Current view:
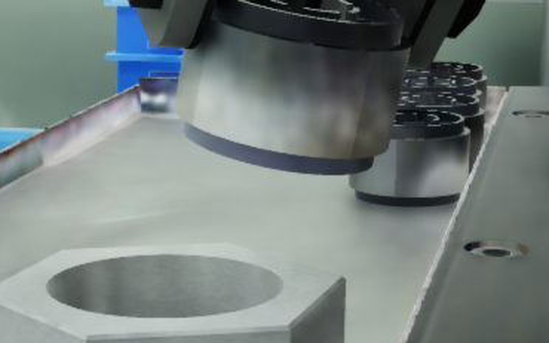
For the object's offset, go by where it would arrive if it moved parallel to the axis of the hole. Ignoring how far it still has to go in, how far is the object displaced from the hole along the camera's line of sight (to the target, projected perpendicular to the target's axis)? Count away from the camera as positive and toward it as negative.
+16.5 mm

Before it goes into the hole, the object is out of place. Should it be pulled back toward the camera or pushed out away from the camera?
Pulled back

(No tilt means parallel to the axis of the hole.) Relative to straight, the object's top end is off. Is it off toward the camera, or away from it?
toward

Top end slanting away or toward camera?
toward

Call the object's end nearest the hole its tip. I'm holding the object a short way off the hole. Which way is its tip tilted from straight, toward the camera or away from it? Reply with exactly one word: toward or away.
away

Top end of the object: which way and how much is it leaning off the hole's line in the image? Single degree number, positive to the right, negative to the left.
10°

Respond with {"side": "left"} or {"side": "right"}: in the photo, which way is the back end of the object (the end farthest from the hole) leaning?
{"side": "right"}

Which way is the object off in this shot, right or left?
It's off to the right.
